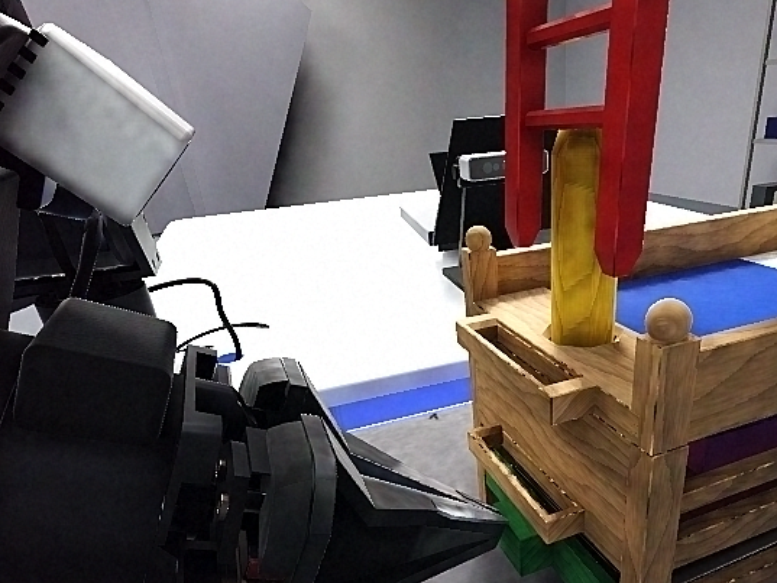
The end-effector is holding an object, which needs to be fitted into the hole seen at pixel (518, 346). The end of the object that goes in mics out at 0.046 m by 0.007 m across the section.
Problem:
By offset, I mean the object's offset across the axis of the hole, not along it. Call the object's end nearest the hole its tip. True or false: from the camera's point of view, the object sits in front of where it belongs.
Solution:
True
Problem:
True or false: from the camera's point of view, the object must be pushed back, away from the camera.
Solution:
True
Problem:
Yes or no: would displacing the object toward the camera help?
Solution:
No
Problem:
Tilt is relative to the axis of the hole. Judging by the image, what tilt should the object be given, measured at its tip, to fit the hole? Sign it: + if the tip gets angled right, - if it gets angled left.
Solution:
3°
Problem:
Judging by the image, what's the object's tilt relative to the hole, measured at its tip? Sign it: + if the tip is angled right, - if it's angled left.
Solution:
-3°
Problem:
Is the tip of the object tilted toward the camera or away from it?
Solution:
toward
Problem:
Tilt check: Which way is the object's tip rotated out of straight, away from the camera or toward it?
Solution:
The tip is rotated 3° toward the camera.
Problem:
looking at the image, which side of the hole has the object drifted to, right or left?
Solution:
right
